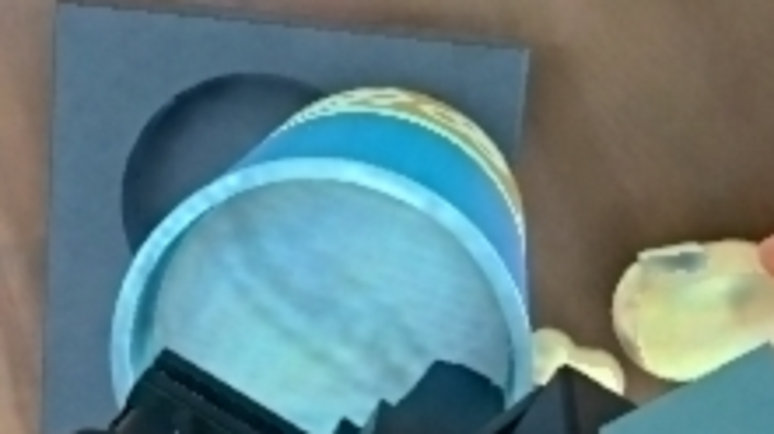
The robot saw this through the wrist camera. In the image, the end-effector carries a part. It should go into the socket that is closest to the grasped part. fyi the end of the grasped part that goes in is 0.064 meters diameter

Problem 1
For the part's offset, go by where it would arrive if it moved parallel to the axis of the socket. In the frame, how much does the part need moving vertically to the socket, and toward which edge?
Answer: 2.0 mm, toward the top edge
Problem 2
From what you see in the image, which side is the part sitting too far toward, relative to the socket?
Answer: The right
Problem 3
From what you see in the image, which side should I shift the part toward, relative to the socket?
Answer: The left
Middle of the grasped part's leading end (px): (381,228)
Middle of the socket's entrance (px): (256,210)
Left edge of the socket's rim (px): (121,207)
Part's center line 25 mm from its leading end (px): (366,262)
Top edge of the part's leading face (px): (380,87)
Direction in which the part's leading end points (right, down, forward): [0.09, -0.16, 0.98]
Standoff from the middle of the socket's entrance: 5.3 mm
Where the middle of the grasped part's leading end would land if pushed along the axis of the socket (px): (384,221)
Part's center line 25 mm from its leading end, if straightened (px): (365,262)
